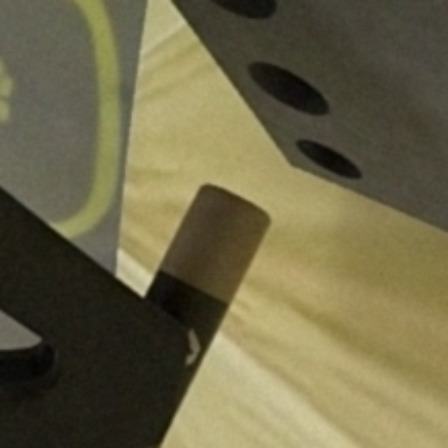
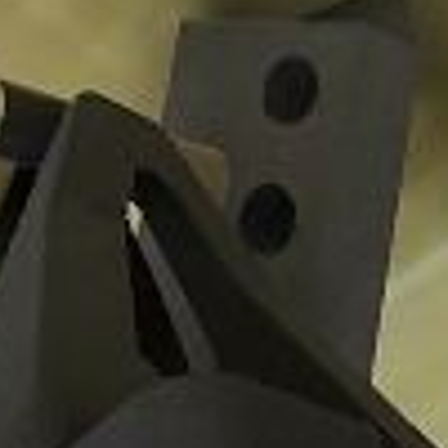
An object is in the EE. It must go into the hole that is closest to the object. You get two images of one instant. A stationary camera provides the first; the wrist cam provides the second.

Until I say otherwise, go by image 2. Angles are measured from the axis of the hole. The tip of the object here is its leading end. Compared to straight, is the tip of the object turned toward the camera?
Yes
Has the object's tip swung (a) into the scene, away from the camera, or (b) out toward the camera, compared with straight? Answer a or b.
b
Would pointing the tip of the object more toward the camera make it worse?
Yes
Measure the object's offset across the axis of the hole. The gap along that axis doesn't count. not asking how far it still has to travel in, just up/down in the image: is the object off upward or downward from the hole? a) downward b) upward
b
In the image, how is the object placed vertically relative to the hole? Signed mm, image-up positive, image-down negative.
+3.2 mm
